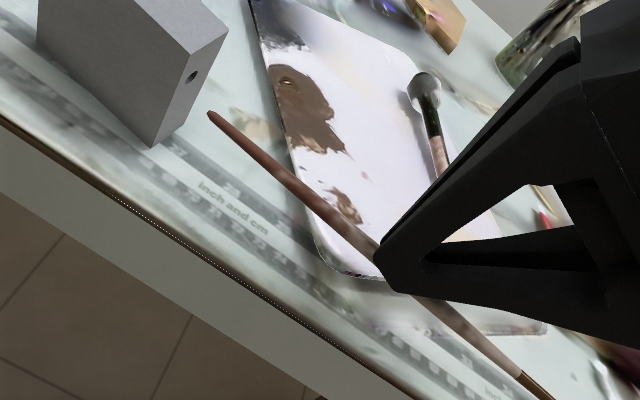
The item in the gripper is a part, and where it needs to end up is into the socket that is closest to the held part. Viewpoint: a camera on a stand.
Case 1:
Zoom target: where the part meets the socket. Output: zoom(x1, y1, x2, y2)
zoom(150, 40, 300, 190)
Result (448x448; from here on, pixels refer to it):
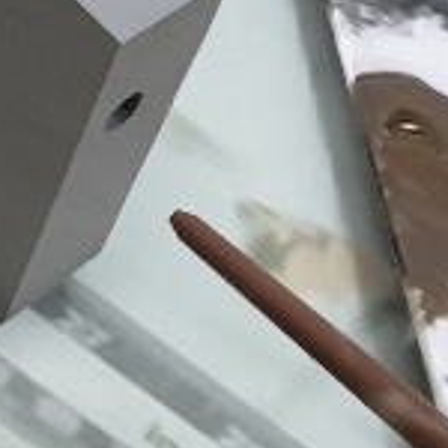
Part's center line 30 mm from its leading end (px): [392, 400]
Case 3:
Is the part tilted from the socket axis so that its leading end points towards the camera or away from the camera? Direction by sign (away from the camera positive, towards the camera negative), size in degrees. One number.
2.0
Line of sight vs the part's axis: 76.1°
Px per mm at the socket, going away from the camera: 2.6
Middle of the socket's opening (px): [123, 112]
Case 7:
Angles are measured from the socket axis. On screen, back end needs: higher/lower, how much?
Lower, 3.5°
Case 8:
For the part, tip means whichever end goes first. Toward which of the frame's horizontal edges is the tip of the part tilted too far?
Toward the bottom edge
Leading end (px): [173, 215]
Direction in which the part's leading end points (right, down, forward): [-0.76, -0.65, -0.02]
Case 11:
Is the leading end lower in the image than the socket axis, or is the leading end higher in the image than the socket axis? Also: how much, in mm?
Lower, 4 mm
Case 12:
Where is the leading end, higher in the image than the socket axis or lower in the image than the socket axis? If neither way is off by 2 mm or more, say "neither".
Lower
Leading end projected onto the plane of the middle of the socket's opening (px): [88, 134]
